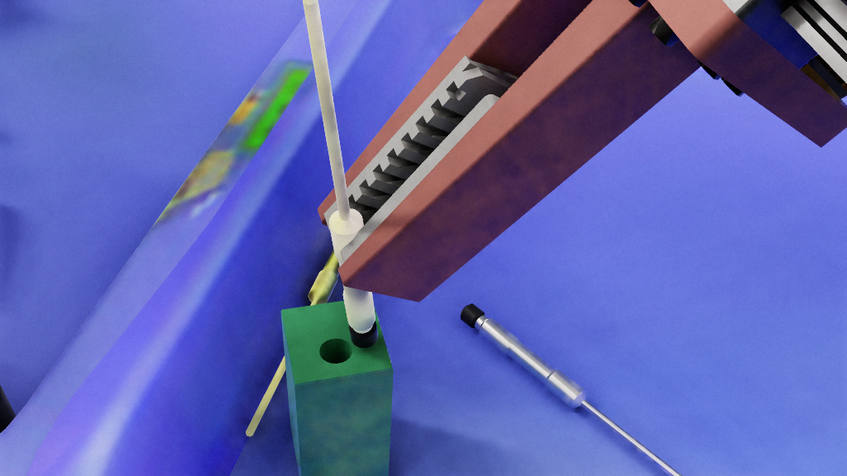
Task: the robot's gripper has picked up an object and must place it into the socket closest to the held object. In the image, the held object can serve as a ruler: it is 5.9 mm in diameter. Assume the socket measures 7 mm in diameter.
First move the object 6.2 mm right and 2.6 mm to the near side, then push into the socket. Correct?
Not yet. That move goes the wrong way. Tilt the object's upper end 5.2° right and 12.1° to the far side, pivoting on its bottom. Shift the object 6.2 mm left and 2.6 mm to the near side. Then slide it straight in.
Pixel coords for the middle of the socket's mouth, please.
[335, 350]
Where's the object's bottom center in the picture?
[364, 337]
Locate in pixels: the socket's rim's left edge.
[319, 351]
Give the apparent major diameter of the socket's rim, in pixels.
33
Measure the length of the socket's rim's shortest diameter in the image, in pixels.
25
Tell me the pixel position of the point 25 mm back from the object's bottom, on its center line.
[354, 273]
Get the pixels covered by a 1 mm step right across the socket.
4.7
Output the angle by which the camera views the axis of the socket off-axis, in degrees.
40.8
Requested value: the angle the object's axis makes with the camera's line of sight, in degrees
29.7
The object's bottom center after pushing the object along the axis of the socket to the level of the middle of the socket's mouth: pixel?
[364, 341]
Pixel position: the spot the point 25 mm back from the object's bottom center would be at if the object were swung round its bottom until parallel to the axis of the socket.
[365, 252]
